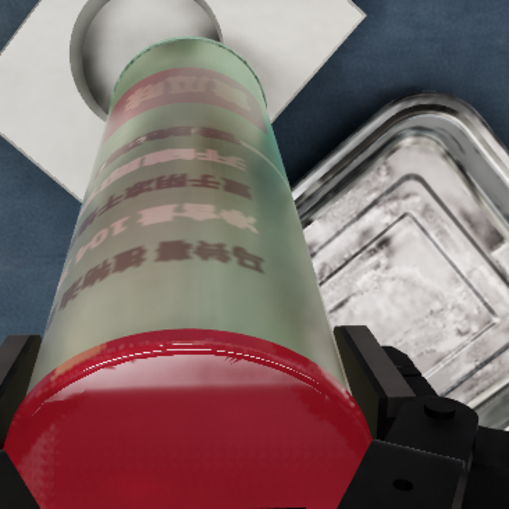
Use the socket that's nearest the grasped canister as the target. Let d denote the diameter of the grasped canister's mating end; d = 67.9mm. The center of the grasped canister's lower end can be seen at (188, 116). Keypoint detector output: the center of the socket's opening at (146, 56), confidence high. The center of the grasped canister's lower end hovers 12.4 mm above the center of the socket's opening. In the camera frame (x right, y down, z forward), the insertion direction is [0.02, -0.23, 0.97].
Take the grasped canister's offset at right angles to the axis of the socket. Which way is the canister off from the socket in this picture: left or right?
right

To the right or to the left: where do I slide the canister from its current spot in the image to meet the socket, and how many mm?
To the left, 18.6 mm

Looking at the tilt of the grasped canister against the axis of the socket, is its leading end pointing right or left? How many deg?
1° left

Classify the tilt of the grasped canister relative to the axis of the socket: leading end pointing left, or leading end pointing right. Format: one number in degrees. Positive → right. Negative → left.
-1

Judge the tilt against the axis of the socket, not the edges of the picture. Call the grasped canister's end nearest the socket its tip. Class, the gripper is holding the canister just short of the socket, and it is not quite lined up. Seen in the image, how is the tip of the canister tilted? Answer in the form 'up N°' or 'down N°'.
up 19°

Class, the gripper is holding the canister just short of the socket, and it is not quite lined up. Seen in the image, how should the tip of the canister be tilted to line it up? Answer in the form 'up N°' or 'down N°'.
down 19°

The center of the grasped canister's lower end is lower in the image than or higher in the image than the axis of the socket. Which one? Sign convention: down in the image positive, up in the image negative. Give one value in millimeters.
25.8

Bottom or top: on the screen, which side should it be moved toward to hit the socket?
top
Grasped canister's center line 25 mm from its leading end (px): (188, 137)
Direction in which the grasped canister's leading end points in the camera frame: [0.00, -0.53, 0.85]
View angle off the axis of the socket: 6°
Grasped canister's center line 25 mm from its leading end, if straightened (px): (186, 117)
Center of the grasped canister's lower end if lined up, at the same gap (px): (144, 54)
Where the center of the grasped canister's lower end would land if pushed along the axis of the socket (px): (188, 116)
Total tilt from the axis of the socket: 19°
